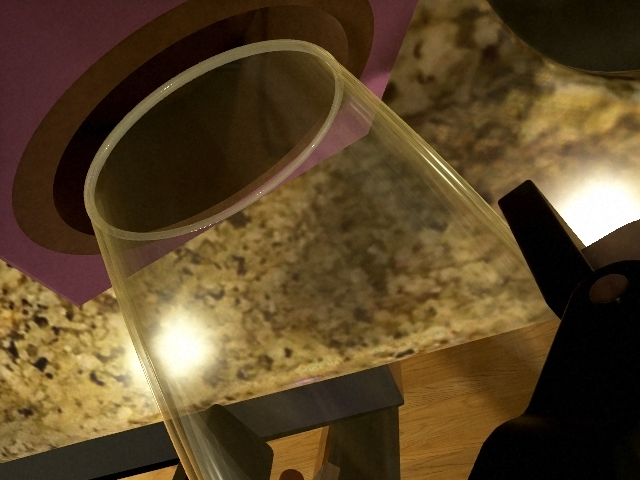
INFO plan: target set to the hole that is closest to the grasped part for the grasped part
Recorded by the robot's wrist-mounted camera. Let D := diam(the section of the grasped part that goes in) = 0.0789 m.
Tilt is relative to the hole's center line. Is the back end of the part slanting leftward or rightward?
It slants leftward.
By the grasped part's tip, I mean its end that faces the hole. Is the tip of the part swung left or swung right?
It's swung right.
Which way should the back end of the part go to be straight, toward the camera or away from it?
Away from the camera, by 4°.
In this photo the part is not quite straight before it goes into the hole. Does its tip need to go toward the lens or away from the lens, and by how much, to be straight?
Toward the lens, 4°
